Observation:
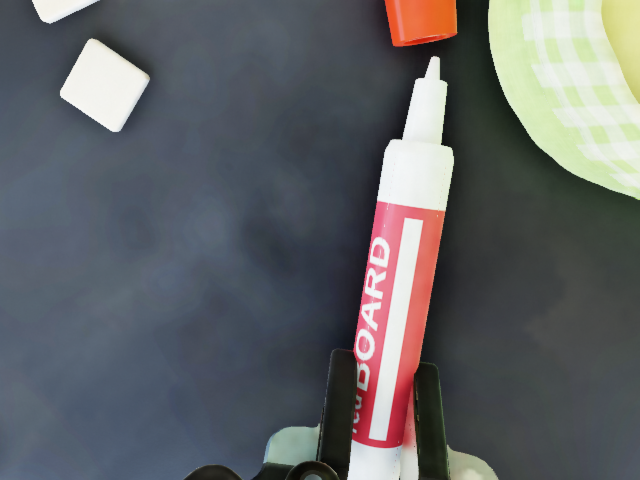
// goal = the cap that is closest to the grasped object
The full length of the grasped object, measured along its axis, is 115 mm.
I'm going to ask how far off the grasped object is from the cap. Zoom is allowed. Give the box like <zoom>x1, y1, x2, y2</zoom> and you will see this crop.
<zoom>370, 10, 530, 170</zoom>
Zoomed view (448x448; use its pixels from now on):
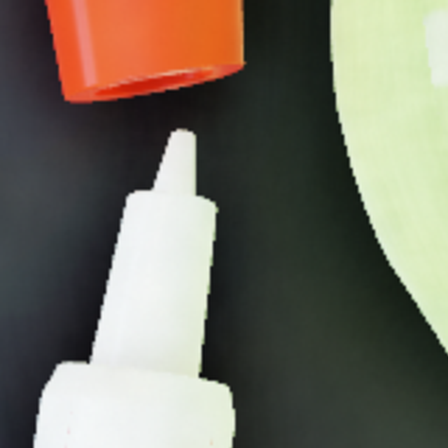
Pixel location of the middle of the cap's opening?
x=153, y=83
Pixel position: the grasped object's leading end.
x=183, y=131
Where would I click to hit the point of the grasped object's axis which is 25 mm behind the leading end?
x=138, y=406
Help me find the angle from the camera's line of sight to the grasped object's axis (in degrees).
77.7 degrees
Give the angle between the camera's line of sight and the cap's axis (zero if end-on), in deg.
84.2 degrees
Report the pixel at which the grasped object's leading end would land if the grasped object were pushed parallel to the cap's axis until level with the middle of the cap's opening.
x=177, y=79
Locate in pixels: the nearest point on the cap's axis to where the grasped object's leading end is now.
x=159, y=136
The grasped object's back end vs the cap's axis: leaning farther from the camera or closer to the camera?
Closer
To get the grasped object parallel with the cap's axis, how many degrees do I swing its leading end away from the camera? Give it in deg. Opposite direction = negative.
-8.6
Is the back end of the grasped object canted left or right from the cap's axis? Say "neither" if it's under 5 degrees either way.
Left
